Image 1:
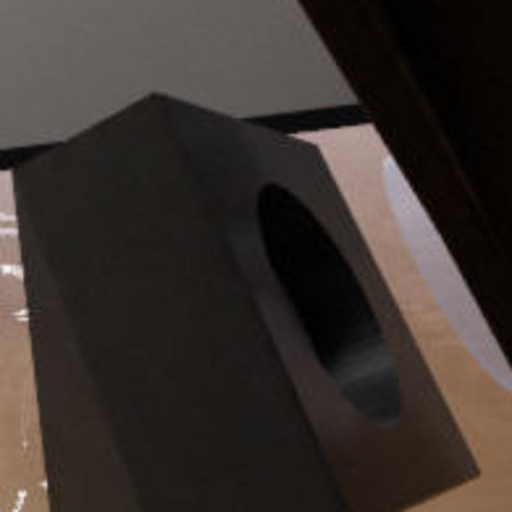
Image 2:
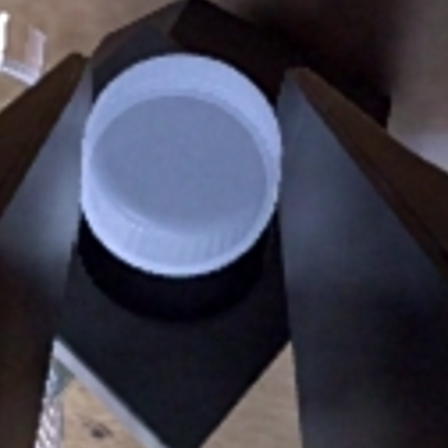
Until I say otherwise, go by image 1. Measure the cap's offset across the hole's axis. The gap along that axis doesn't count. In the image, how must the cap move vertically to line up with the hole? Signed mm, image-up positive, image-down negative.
+2 mm
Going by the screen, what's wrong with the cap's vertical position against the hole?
It's low
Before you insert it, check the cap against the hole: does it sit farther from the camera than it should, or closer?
Farther
